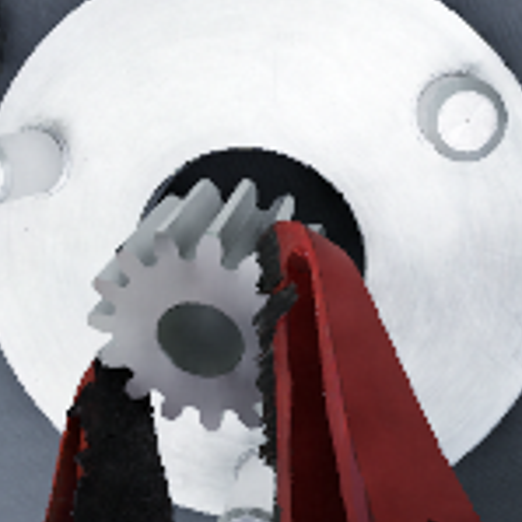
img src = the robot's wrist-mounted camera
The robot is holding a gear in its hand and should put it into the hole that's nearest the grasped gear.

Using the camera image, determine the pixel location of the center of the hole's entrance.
(246, 264)
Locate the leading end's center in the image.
(236, 274)
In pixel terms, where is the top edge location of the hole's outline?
(247, 147)
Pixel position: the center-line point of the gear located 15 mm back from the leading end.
(215, 311)
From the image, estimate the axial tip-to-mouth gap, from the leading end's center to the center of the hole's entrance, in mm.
9.2 mm
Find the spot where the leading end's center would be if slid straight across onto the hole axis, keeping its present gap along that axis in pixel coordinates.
(237, 276)
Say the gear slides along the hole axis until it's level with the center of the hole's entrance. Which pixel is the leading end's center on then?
(245, 262)
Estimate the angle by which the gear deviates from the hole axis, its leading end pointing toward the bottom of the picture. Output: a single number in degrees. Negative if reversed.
-11
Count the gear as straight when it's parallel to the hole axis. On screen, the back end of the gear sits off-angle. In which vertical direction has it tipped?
Down
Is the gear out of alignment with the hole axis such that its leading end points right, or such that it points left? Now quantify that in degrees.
right, 2°
